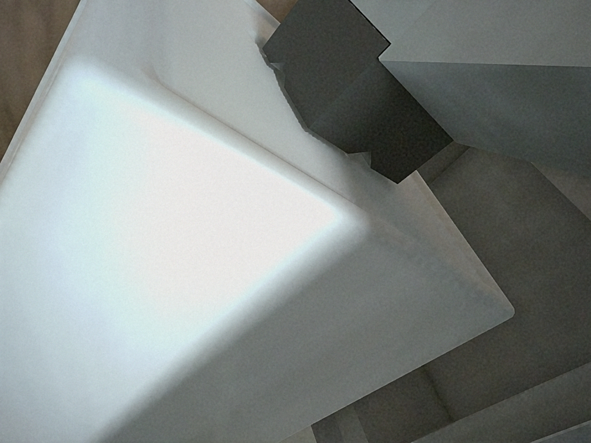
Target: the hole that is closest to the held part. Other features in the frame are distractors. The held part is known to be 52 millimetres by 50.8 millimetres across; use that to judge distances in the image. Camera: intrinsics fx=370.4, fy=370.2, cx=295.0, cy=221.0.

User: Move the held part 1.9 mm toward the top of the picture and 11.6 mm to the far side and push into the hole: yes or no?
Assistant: No. That move goes the wrong way. Swing the held part's tail end 13 deg toward the bottom of the picture and 2 deg to the far side, pivoting on its leading end. Shift the held part 1.9 mm toward the top of the picture and 11.6 mm to the near side. Then push it straight in.
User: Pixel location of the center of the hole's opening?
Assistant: (405, 264)
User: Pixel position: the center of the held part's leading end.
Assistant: (323, 268)
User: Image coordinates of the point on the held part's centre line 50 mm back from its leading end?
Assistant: (51, 158)
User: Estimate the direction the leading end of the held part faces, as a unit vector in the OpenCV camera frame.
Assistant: [0.70, 0.34, 0.62]
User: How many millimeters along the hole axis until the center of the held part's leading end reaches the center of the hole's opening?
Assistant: 11.4 mm
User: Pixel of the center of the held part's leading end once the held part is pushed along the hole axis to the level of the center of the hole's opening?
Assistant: (360, 270)
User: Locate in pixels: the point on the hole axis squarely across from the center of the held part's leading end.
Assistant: (369, 261)
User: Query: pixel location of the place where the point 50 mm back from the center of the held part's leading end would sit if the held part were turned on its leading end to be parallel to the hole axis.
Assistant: (22, 251)
